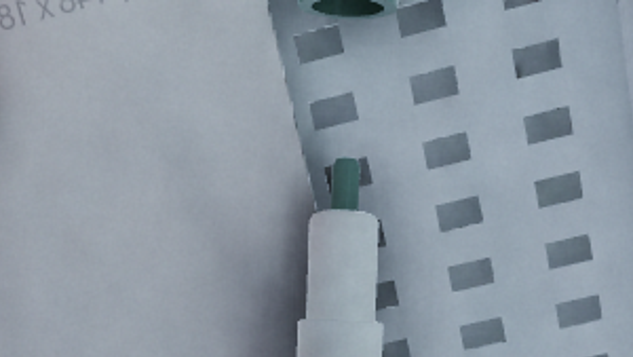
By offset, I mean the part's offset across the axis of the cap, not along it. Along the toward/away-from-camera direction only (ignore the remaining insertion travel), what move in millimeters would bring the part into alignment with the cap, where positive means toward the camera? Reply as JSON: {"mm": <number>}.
{"mm": -3}
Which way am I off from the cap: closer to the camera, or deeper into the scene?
Closer to the camera.
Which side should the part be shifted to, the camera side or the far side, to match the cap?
The far side, 3 mm.
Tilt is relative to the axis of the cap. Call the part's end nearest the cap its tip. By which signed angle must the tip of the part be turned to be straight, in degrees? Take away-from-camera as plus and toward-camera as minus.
-8°
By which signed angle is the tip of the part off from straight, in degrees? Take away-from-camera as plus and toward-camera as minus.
+8°
